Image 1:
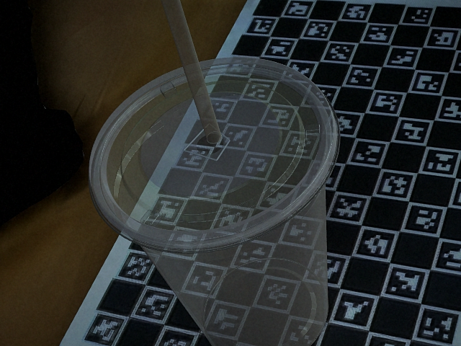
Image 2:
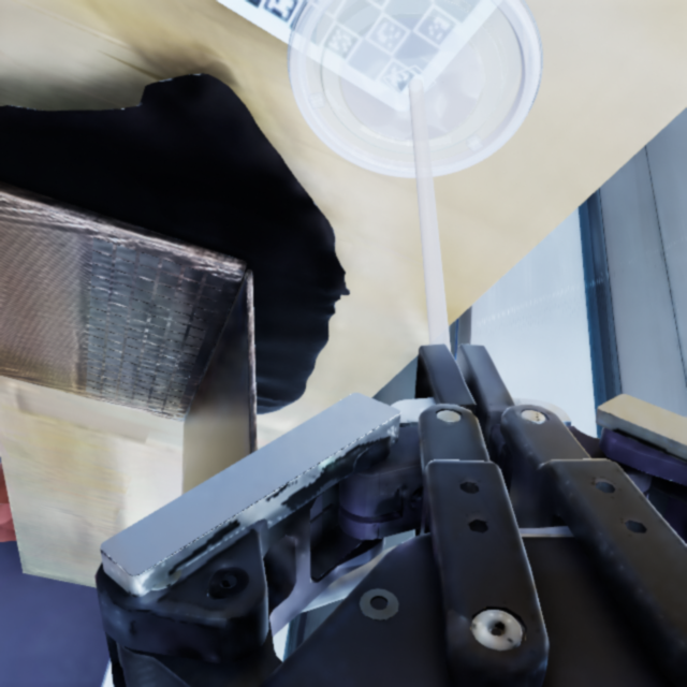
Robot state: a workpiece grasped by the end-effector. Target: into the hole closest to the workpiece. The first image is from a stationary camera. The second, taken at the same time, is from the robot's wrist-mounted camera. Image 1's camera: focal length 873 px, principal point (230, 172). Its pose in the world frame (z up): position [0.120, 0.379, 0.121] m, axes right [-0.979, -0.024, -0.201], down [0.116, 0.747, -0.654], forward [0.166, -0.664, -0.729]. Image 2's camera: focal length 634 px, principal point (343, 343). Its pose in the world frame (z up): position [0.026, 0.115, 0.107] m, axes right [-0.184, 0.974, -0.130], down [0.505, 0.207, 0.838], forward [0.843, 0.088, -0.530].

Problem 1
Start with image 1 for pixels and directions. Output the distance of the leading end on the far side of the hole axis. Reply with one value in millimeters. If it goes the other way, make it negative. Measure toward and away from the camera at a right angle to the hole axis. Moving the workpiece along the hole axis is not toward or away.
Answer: -3.4

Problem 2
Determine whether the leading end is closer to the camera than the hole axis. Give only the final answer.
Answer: Yes

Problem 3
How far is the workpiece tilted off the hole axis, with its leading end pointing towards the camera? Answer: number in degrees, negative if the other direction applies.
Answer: -7

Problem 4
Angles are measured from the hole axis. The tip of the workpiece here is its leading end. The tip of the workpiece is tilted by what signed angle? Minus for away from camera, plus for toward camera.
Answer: -7°
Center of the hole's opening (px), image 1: (206, 141)
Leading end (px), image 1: (214, 137)
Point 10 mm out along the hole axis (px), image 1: (200, 124)
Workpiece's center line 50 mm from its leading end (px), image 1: (186, 50)
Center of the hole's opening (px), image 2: (407, 85)
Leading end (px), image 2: (415, 85)
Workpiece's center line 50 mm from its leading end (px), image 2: (423, 173)
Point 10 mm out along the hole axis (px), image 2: (405, 101)
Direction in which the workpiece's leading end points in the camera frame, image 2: [0.00, -0.84, 0.54]
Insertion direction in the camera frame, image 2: [0.13, -0.84, 0.53]
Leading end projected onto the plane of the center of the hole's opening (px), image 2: (416, 78)
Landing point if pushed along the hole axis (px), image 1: (216, 145)

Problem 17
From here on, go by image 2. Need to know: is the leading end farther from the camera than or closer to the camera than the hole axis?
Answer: Closer
